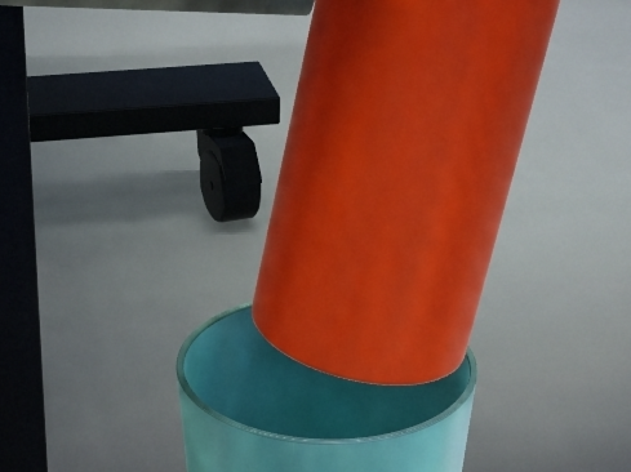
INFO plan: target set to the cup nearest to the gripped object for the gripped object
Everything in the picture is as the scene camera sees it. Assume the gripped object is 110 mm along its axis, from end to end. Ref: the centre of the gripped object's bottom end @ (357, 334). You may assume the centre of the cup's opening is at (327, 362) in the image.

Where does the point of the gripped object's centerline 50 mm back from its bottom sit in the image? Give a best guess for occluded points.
(429, 34)
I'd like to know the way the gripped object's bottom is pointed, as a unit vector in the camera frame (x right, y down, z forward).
[-0.22, 0.88, 0.42]
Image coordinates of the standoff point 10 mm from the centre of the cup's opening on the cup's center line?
(328, 307)
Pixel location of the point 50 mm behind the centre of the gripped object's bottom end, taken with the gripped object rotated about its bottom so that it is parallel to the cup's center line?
(367, 33)
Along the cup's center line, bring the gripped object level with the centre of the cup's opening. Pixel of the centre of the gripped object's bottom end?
(356, 364)
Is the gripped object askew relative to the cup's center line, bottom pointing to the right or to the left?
left
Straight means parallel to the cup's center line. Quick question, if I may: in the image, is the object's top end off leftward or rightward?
It is off 10° rightward.
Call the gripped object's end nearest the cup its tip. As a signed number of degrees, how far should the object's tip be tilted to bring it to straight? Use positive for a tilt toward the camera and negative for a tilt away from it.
-3°
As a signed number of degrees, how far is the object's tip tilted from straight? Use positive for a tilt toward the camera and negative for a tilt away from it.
+3°
